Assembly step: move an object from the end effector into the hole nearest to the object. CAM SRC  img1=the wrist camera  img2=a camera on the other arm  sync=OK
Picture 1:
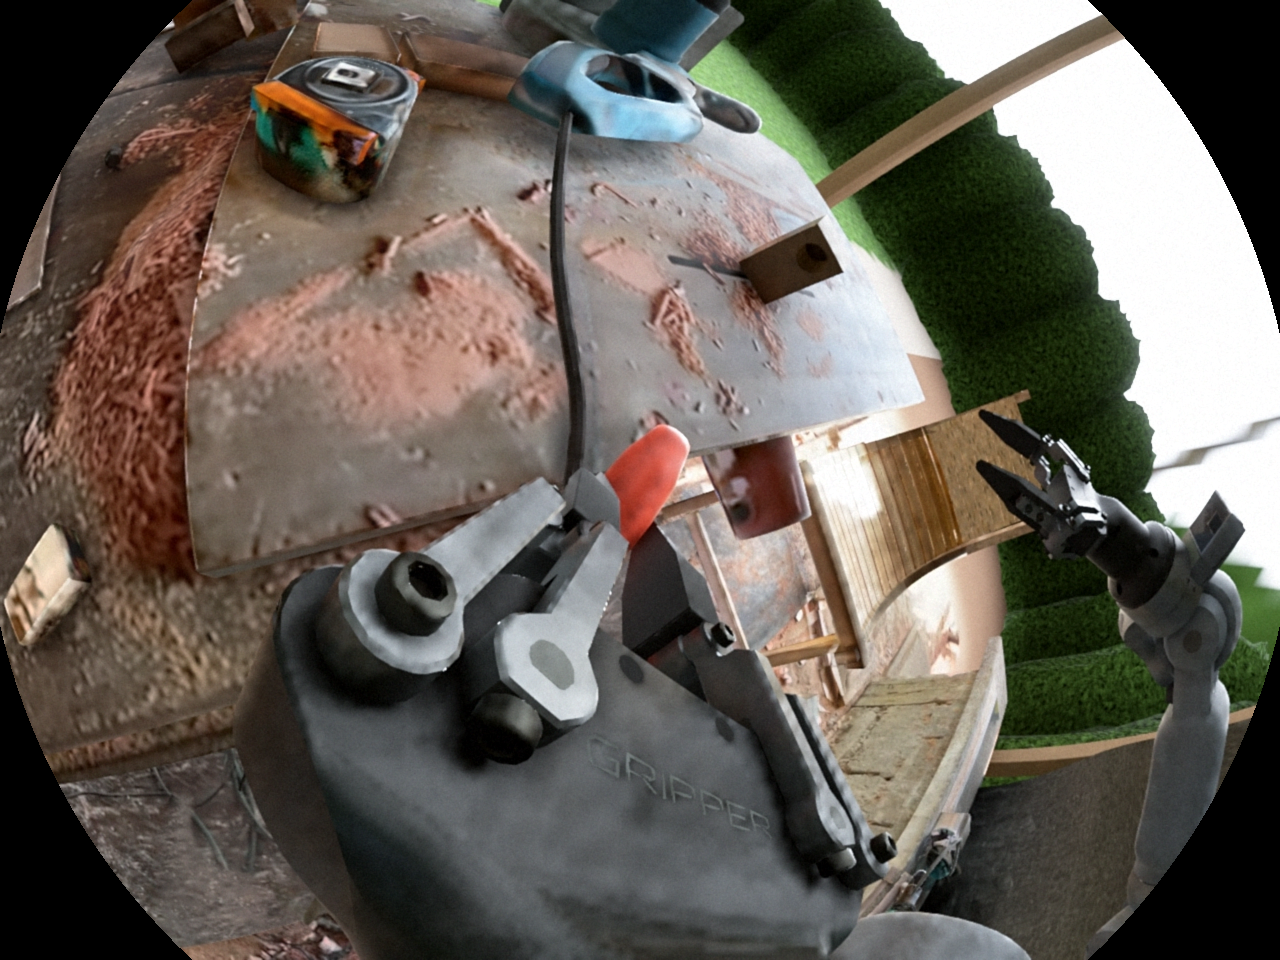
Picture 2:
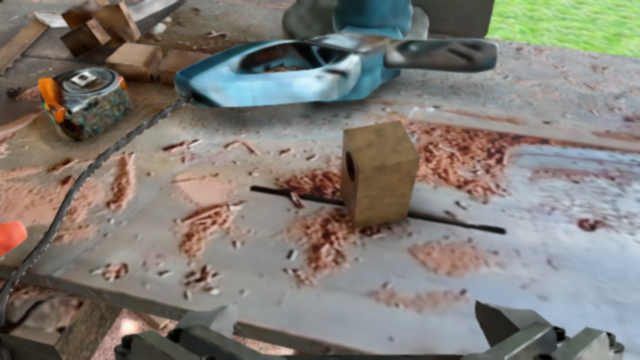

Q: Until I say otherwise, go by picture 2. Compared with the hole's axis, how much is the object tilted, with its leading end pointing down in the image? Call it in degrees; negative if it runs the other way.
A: -14.3
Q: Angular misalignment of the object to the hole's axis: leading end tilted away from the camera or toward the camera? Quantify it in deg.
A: toward, 5.9°
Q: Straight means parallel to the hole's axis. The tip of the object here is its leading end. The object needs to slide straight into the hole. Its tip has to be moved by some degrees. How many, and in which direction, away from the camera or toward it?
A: 5.9 degrees, away from the camera.
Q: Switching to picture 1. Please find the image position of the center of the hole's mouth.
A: (811, 258)
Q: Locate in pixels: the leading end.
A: (672, 438)
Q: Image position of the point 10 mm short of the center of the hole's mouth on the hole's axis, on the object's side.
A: (808, 261)
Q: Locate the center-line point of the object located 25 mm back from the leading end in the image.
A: (630, 493)
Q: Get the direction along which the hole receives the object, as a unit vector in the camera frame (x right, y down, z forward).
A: [0.49, -0.64, 0.59]
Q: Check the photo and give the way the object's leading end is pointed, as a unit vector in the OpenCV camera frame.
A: [0.57, -0.75, 0.35]
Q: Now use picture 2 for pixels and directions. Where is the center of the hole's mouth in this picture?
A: (350, 166)
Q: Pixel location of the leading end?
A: (20, 229)
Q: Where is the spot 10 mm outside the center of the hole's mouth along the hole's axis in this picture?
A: (337, 168)
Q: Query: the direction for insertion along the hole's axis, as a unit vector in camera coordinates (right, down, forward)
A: [0.97, -0.19, 0.17]
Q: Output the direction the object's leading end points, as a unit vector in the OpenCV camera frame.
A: [0.90, -0.42, 0.06]
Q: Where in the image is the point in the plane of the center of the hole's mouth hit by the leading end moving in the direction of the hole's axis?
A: (350, 167)
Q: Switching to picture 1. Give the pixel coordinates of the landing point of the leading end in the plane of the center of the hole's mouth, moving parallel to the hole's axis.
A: (810, 258)
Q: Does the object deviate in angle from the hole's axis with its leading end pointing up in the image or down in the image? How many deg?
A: up, 14.2°
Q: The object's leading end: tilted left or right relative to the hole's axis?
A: right
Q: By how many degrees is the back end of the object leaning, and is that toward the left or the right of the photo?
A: 6.0°, toward the left.
